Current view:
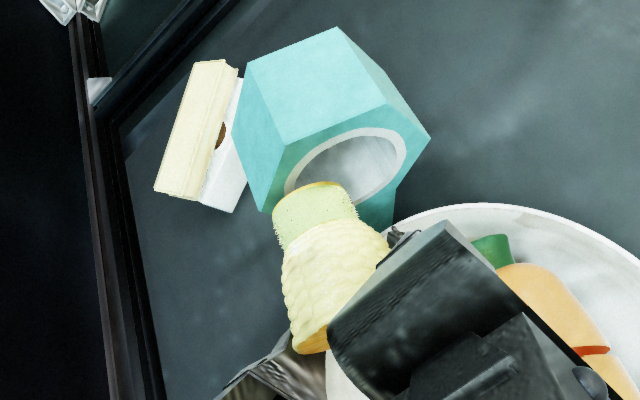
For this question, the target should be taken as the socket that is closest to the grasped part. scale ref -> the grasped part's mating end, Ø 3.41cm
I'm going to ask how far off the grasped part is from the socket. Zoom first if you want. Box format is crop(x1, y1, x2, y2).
crop(220, 60, 500, 340)
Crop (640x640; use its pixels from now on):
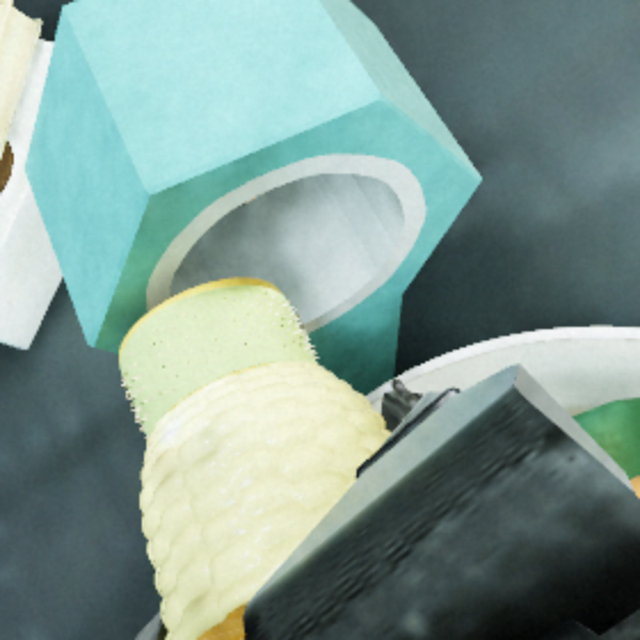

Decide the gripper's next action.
Swing the grasped part's tail end 3 deg toward the viewer, pivoting on its leading end. Move the grasped part 0.0149 m to the right and 0.0025 m toward the viewer. Then guide it straight in.

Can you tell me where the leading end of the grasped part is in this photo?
x=201, y=330

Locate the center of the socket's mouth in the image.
x=289, y=263

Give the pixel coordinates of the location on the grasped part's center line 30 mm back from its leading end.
x=287, y=524

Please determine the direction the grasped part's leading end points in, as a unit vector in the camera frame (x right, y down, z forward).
[-0.37, -0.80, 0.47]

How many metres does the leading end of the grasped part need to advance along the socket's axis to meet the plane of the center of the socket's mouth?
0.0020 m

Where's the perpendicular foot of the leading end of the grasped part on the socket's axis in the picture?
x=295, y=275
